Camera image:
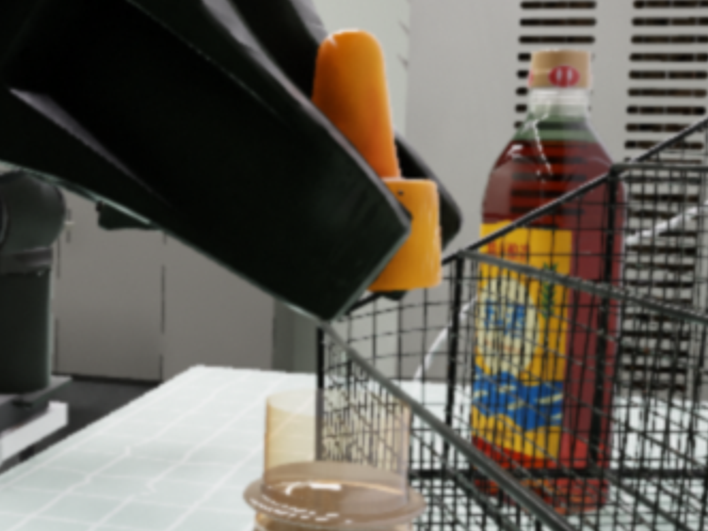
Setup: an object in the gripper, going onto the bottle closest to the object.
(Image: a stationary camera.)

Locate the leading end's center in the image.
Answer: (351, 284)
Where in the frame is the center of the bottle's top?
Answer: (334, 479)
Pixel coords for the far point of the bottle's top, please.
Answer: (335, 461)
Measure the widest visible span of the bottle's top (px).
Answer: 148 px
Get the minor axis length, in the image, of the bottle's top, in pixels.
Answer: 40 px
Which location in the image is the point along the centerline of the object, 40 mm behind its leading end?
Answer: (350, 56)
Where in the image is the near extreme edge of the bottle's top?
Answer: (333, 501)
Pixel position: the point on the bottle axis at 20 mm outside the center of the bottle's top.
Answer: (339, 367)
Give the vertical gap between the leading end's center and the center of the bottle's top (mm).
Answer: 34.2 mm
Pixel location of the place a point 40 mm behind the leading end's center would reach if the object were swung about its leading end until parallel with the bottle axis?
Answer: (360, 55)
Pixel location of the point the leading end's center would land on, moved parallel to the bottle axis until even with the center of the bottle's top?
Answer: (344, 472)
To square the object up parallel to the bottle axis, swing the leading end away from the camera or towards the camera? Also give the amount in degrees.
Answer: away, 1°
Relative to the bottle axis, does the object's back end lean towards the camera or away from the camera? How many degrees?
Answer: away, 1°
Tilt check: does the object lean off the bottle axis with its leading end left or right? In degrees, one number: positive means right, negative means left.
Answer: 3
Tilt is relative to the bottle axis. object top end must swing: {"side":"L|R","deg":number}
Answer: {"side":"R","deg":3}
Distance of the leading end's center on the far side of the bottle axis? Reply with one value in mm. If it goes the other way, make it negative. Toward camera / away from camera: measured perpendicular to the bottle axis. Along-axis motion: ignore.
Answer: 5.1
